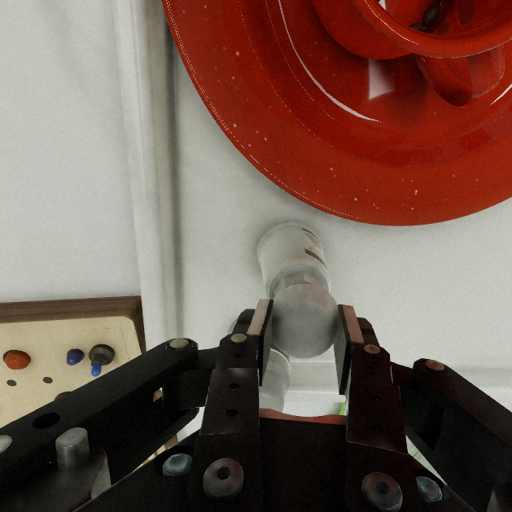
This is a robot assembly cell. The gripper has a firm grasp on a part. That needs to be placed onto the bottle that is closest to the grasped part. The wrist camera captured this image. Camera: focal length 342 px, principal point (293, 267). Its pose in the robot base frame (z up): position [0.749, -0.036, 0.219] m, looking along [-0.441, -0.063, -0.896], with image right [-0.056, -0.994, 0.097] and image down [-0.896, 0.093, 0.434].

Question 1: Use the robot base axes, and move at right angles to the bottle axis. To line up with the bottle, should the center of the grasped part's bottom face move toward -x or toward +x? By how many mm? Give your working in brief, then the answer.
Move to the right ≈ 0.1 mm, along [0.14, -0.99, 0.00]
Move further from the camera ≈ 3.6 mm, along [-0.99, -0.14, 0.00]
x: 0.1 × 0.14 + 3.6 × -0.99 = -3.6 mm
Answer: 3.6 mm -x
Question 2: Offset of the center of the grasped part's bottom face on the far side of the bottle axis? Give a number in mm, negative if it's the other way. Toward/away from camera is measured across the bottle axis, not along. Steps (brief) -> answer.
Leading end at (303, 314), bottle at (301, 303)
Gap along the axis ≈ 15.1 mm
Pushed straight on, it lands at (300, 298)
Its miss has a component of 6.1 px nearer to the camera
Scale that way ≈ 1.69 px/mm
Offset = 6.1 / 1.69 = 3.6 mm
Answer: -3.6
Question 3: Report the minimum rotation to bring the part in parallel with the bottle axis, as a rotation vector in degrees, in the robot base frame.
[8, -2, 0]
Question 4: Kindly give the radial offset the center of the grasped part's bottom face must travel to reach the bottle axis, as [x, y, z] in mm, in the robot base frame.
[-3.6, -0.6, 0.0]
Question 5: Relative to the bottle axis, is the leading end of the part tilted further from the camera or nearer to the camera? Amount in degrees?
3° further
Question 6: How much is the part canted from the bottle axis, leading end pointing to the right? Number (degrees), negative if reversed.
8
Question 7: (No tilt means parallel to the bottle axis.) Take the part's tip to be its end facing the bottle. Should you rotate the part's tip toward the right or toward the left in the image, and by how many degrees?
Toward the left, 8°
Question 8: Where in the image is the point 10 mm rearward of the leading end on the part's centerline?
(303, 327)
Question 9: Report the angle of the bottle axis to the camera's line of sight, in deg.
33
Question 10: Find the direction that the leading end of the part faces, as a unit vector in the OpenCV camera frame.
[0.05, -0.41, 0.91]
